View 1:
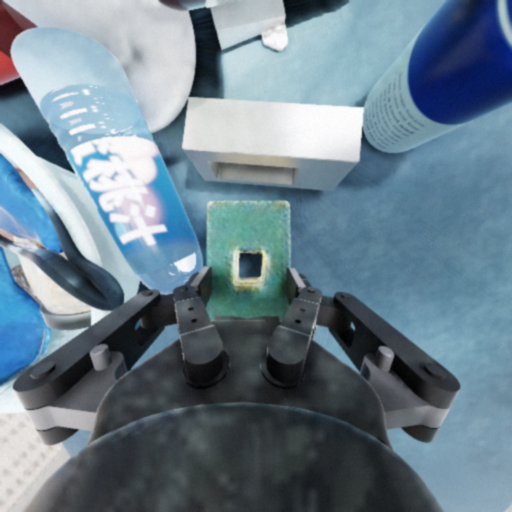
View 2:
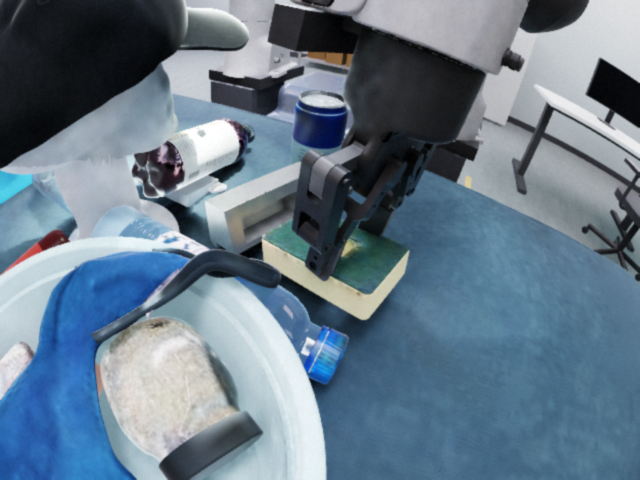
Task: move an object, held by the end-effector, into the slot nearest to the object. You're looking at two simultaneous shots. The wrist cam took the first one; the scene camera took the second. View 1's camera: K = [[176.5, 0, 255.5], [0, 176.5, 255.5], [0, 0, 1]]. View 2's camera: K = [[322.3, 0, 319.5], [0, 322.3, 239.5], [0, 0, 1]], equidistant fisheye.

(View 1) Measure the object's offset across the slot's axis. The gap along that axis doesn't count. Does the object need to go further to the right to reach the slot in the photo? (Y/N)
Y
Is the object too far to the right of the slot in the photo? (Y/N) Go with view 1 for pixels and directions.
N
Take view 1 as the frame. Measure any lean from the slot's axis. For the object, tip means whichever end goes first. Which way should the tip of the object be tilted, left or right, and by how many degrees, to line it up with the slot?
Right, 6 degrees
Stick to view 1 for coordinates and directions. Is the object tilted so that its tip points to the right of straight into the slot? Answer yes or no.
no
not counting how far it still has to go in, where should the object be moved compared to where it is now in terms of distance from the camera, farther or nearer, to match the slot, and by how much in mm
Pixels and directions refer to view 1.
nearer, 10.3 mm
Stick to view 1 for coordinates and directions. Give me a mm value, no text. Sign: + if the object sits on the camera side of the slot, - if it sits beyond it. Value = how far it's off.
-10.3
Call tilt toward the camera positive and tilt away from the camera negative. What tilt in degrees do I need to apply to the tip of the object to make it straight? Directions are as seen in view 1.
-4°
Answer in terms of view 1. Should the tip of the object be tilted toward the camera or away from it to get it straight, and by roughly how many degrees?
Away from the camera, 4°
